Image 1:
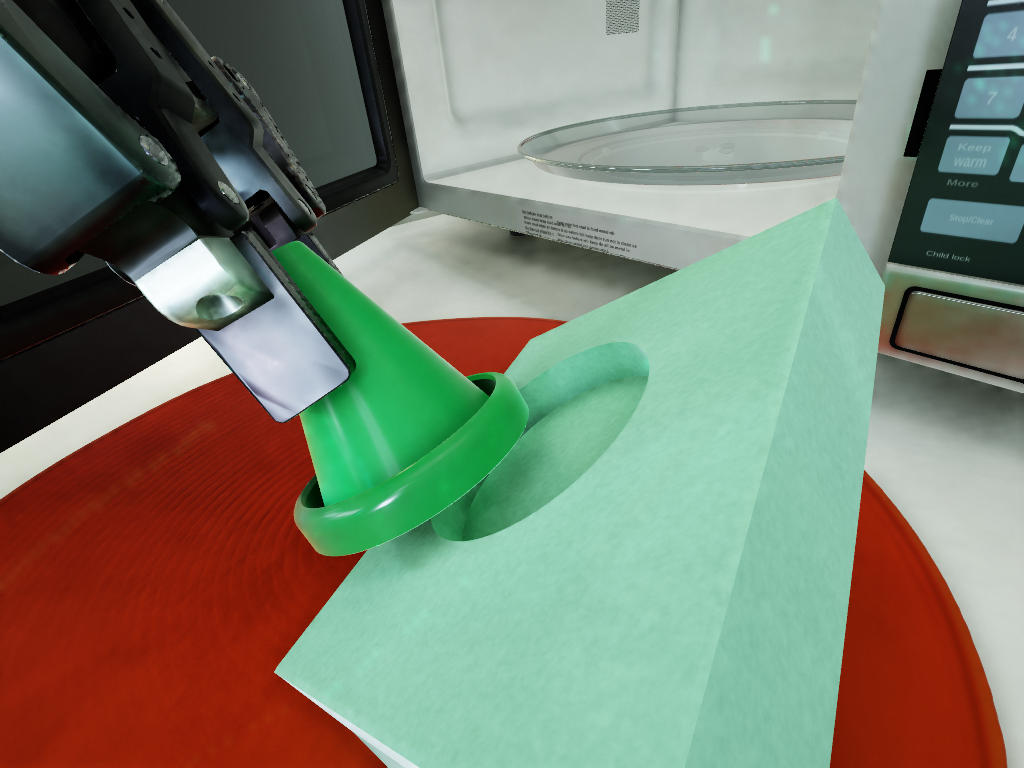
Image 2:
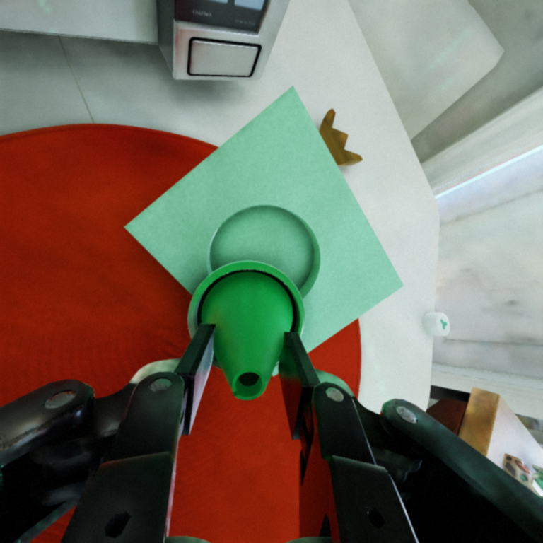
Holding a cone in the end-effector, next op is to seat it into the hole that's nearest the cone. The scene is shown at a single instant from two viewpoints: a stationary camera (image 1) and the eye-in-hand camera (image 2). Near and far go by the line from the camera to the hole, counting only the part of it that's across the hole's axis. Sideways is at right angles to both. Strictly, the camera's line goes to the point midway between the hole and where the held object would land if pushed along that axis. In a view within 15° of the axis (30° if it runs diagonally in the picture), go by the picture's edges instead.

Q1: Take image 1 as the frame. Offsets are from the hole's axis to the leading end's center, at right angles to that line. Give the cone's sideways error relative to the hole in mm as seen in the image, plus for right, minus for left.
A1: -29.1 mm
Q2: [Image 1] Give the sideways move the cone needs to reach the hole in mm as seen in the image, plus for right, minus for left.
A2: +29.1 mm
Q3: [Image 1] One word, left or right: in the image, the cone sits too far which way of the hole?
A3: left
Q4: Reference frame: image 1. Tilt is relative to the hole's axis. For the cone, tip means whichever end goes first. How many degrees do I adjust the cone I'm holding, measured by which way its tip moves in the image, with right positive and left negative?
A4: 10°
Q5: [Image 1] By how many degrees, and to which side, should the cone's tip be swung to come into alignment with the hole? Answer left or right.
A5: 10 degrees, right
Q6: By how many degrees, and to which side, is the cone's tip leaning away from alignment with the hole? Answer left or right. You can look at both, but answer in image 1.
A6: 10 degrees, left
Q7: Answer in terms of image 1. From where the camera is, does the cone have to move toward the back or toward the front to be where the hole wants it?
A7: front
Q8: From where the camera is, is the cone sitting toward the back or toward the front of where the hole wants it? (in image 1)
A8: back
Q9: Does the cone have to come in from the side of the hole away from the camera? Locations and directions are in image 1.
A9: Yes
